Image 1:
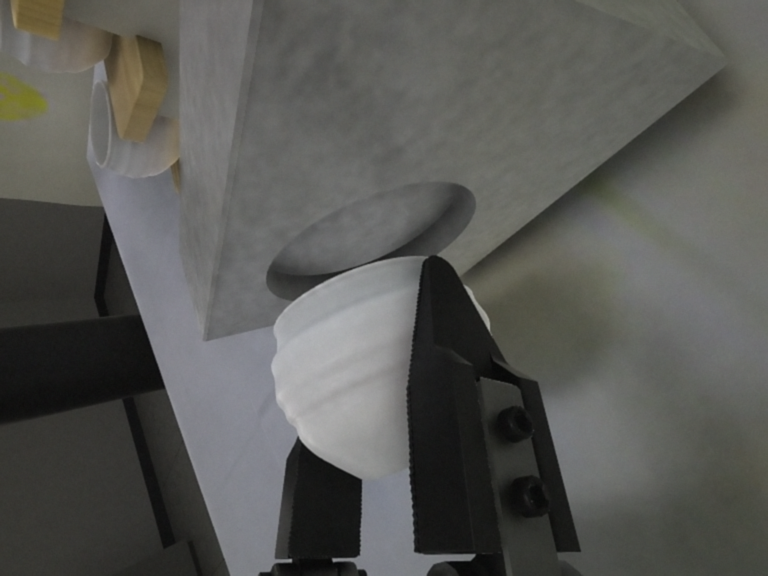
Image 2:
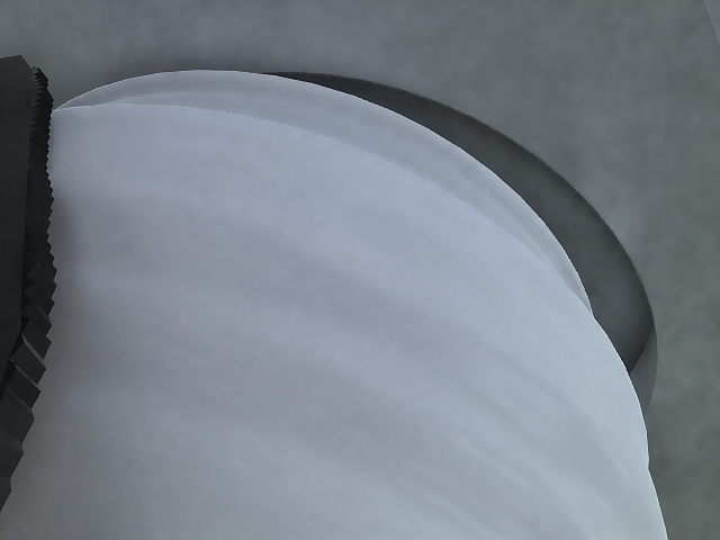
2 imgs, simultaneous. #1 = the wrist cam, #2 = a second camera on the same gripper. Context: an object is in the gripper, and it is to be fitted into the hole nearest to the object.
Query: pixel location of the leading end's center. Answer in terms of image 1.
(363, 304)
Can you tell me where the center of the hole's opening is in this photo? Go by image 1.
(375, 252)
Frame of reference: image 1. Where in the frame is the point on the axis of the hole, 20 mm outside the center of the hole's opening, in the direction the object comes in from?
(402, 314)
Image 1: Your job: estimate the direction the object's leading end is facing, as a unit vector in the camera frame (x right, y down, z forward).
[-0.36, -0.86, 0.36]
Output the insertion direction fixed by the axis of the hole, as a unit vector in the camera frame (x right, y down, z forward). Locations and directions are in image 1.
[-0.38, -0.88, 0.28]
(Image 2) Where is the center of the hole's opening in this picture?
(343, 343)
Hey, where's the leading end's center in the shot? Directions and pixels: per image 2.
(281, 342)
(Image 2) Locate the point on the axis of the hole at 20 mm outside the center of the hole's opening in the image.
(278, 501)
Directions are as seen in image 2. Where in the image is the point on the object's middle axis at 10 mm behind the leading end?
(247, 433)
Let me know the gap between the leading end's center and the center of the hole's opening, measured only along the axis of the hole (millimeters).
11
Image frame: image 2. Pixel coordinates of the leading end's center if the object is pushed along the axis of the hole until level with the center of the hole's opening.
(321, 263)
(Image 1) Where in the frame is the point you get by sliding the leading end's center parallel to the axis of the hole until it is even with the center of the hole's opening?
(350, 271)
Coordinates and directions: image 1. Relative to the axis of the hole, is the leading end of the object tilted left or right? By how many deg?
1° right
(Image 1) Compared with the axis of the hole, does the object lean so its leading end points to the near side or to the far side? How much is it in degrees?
4° to the far side
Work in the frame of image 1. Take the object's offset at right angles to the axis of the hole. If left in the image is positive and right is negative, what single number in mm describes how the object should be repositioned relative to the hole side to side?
-9 mm
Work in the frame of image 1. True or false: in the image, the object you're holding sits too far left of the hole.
True
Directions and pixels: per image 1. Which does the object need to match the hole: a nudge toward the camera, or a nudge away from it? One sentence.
It needs a nudge toward the camera.
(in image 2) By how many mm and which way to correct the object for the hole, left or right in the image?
6 mm right
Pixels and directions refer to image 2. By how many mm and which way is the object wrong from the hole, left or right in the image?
6 mm left
